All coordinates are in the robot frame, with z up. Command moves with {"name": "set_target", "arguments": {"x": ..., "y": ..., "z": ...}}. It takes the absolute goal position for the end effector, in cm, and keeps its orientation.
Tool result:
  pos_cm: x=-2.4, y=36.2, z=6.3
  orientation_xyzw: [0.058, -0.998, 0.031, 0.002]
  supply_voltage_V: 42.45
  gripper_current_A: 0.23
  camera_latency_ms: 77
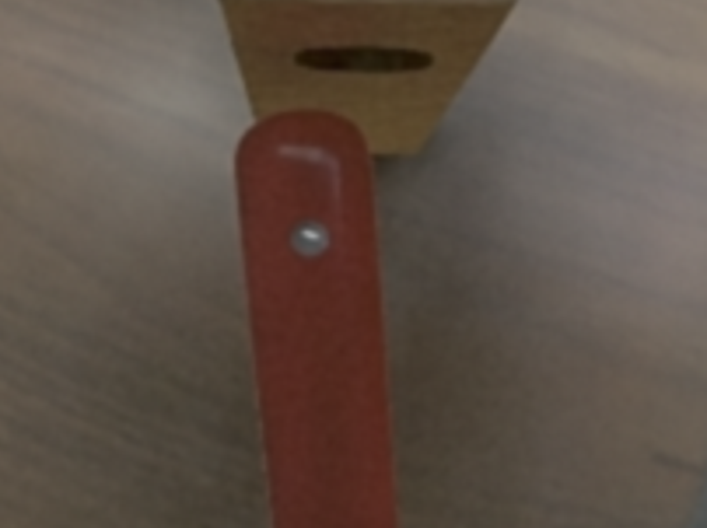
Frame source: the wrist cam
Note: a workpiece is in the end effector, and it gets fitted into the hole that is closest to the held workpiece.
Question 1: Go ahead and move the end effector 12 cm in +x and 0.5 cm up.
{"name": "set_target", "arguments": {"x": 9.6, "y": 36.2, "z": 6.8}}

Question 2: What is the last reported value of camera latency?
77 ms
